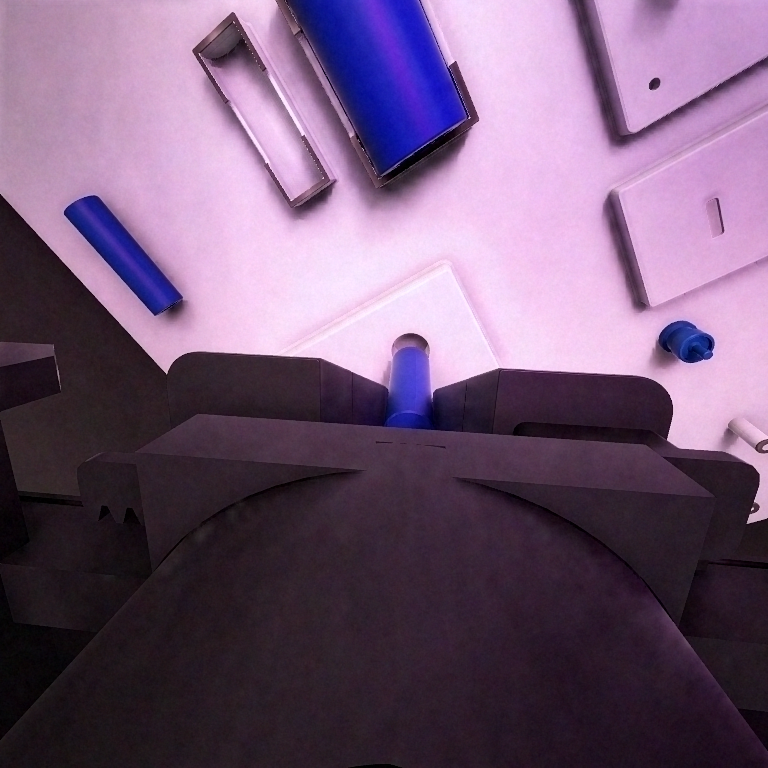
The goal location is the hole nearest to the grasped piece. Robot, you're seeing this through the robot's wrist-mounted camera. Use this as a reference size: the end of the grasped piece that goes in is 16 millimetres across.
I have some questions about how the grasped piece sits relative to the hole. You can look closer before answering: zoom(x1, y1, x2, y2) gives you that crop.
zoom(320, 280, 480, 440)
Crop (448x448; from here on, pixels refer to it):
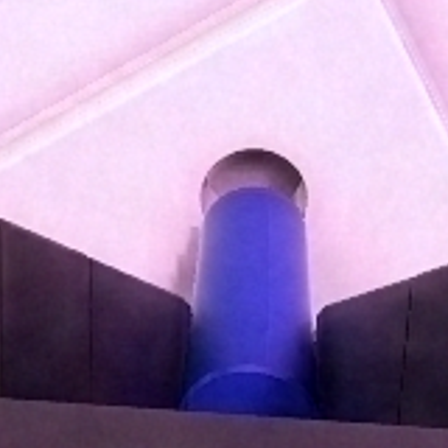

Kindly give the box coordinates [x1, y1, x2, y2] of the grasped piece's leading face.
[201, 185, 306, 278]

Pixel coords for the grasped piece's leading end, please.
(253,233)

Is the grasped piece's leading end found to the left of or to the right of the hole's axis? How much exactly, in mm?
0.2 mm right

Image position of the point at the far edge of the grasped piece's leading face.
(252,279)

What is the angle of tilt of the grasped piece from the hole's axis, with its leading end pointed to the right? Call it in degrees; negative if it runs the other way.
0.1

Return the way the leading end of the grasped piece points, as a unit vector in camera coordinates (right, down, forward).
[0.07, -0.49, 0.87]

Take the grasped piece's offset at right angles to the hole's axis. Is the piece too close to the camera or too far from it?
Too far

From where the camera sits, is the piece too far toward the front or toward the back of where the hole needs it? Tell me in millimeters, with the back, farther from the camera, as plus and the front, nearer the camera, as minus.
+1.9 mm

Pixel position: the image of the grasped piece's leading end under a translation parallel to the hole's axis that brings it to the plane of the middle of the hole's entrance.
(254,210)

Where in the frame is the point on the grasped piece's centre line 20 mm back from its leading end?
(251,298)

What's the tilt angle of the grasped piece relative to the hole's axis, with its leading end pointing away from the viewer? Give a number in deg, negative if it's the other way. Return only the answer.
-0.7

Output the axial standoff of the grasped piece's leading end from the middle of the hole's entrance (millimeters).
8.2

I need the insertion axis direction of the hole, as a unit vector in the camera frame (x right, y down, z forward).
[0.07, -0.48, 0.87]

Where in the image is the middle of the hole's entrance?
(253,199)

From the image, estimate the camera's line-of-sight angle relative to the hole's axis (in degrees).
23.9
